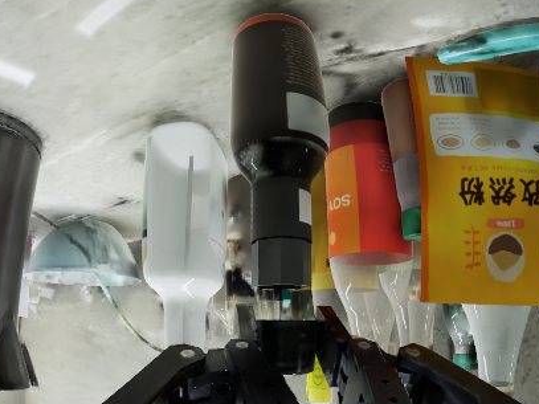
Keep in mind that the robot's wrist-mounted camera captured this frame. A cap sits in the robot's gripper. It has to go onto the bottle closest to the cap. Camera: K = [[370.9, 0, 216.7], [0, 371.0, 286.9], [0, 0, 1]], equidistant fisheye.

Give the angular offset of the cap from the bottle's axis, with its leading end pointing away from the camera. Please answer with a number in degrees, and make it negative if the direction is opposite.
-1
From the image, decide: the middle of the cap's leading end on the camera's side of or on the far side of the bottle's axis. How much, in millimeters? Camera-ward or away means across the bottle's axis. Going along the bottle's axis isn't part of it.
Can't tell exactly from this view: somewhere between 9 mm to the camera's side and 18 mm to the far side. I'd look again from closer, or from another side.
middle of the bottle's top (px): x=281, y=287
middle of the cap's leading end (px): x=281, y=319
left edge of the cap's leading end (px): x=245, y=319
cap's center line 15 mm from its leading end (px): x=280, y=351
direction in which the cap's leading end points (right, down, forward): [0.01, -1.00, 0.07]
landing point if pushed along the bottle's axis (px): x=281, y=287
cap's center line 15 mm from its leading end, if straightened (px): x=281, y=351
